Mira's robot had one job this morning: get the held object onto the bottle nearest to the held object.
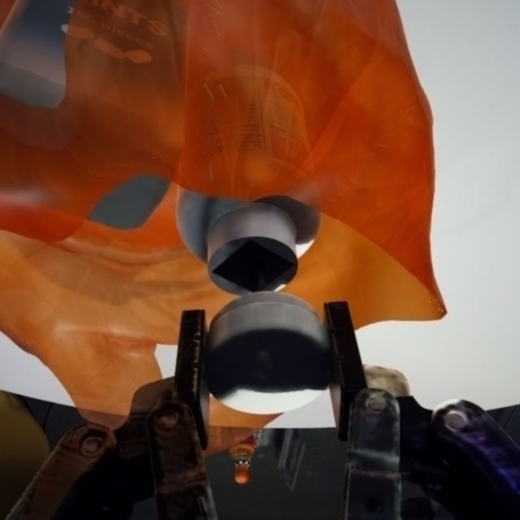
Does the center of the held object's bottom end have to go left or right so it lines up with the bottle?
left
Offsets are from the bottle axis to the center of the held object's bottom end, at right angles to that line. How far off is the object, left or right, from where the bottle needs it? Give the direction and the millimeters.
2 mm right
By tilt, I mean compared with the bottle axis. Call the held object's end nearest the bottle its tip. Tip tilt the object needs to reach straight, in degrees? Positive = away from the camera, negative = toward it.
-9.3°
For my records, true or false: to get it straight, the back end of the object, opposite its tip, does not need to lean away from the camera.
False
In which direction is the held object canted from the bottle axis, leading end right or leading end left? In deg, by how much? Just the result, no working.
0.4° right
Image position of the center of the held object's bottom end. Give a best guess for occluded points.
(265, 333)
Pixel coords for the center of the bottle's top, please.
(253, 268)
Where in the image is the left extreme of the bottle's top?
(207, 271)
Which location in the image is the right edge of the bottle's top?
(298, 264)
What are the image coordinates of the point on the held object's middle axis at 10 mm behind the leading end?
(267, 357)
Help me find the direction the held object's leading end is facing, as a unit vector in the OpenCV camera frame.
[-0.05, -0.62, 0.78]
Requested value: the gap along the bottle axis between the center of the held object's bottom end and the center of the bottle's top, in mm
28
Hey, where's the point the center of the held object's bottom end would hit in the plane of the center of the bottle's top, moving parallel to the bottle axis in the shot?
(259, 268)
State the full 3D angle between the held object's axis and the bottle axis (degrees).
9.3
